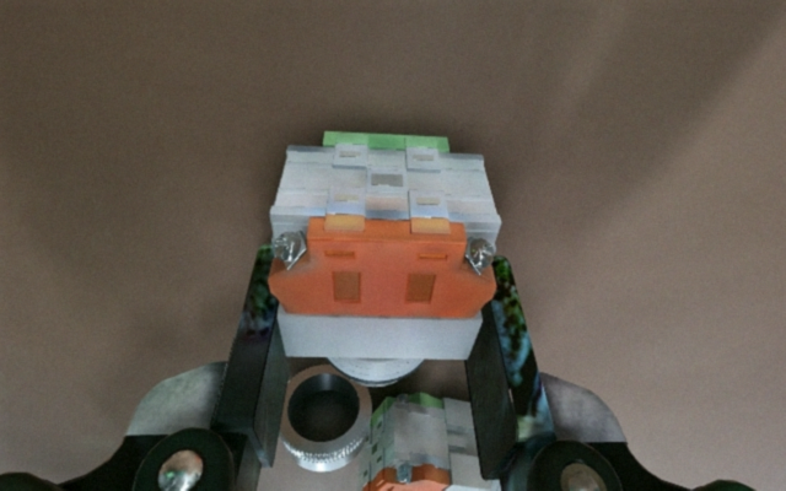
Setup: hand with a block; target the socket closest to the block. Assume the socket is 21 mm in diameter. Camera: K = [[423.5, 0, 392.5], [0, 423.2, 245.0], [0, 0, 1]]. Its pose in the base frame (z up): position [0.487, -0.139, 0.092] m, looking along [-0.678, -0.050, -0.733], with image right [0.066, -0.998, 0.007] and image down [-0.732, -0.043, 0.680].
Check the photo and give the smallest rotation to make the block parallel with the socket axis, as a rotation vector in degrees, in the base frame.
[0, 4, 0]
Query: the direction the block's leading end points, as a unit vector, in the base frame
[-1.00, 0.00, -0.06]
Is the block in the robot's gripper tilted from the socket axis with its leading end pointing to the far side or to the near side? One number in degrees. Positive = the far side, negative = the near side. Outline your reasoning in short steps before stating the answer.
If it were straight, the block would be seen about 33° from end-on
It's seen about 30° from end-on
Its back end leans 33 - 30 = 3° to the near side, so its leading end points to the far side
So: 3
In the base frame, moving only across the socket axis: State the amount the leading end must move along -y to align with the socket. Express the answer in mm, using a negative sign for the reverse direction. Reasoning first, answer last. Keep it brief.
Move right ≈ -14.2 mm, along [0.00, -1.00, -0.08]
Move to the far side ≈ -0.6 mm, along [0.00, 0.08, -1.00]
y: -14.2 × -1.0 + -0.6 × 0.08 = 14.2 mm
So: -14.2
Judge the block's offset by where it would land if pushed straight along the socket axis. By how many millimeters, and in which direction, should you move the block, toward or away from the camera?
0.6 mm toward the camera
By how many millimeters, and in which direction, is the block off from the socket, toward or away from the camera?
0.6 mm away from the camera
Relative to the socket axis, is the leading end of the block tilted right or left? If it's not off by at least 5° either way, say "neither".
neither
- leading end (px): (374, 349)
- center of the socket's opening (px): (324, 405)
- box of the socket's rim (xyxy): [287, 373, 359, 441]
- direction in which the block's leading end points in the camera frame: [-0.07, 0.69, 0.72]
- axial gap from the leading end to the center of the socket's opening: 27.9 mm
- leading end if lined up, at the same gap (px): (319, 353)
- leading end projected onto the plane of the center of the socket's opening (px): (371, 401)
